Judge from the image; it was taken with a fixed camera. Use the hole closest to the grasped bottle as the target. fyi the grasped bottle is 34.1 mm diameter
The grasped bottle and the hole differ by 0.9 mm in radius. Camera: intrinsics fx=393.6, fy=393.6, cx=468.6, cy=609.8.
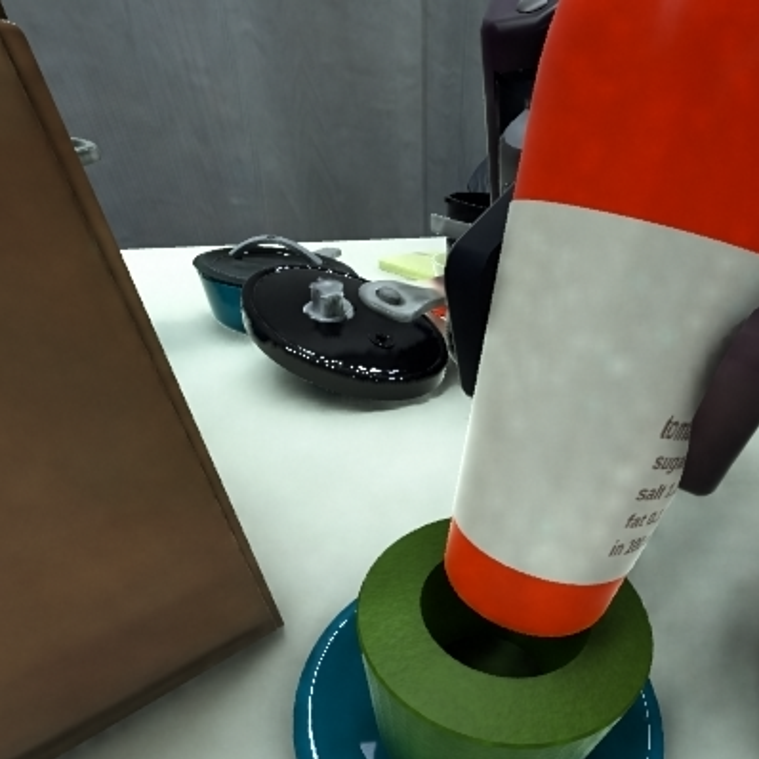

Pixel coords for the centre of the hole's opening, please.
x=506, y=602

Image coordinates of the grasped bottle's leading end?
x=522, y=585

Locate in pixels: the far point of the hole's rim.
x=521, y=548

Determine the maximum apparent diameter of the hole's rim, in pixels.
174

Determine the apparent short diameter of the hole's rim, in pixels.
130

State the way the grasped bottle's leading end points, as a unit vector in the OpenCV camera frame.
[-0.20, 0.72, 0.66]

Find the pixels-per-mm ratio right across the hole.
4.8

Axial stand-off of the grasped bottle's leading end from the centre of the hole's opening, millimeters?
2.9 mm

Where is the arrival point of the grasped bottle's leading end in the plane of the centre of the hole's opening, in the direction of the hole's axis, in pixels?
x=519, y=594

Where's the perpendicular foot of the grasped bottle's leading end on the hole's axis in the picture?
x=509, y=592

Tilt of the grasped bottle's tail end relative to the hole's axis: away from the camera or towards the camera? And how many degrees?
9 degrees away

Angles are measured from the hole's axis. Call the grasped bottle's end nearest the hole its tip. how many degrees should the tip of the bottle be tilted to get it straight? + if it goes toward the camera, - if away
-9°

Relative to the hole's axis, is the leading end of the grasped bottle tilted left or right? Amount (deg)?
4 degrees left

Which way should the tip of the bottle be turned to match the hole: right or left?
Right

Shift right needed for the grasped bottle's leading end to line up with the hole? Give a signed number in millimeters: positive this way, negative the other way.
-2.2

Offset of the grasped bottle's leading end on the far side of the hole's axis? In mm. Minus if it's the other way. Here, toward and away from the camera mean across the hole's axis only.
+3.1

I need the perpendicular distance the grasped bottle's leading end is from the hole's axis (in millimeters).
3.8
